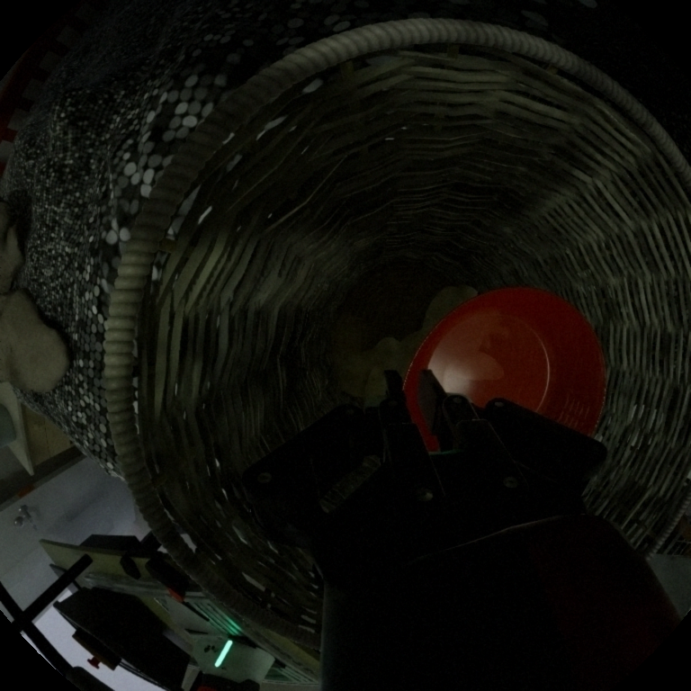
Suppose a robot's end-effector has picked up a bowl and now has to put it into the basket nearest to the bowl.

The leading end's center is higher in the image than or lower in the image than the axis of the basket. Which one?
higher
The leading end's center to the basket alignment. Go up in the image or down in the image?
down
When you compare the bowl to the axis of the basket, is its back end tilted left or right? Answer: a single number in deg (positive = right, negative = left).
-3
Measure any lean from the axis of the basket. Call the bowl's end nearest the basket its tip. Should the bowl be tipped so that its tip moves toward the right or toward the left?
Its tip should move toward the left.
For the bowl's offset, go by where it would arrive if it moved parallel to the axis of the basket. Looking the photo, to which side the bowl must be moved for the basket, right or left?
Left
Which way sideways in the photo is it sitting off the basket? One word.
right
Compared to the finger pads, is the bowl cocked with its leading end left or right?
right
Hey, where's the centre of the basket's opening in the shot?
[446, 371]
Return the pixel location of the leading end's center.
[489, 381]
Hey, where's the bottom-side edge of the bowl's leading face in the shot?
[480, 445]
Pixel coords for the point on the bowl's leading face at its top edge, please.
[495, 308]
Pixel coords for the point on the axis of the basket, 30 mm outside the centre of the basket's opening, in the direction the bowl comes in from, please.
[455, 383]
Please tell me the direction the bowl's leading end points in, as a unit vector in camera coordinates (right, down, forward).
[0.17, -0.17, 0.97]
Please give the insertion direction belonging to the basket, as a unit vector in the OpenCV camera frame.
[0.12, -0.17, 0.98]
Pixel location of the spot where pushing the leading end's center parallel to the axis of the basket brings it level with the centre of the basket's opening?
[474, 368]
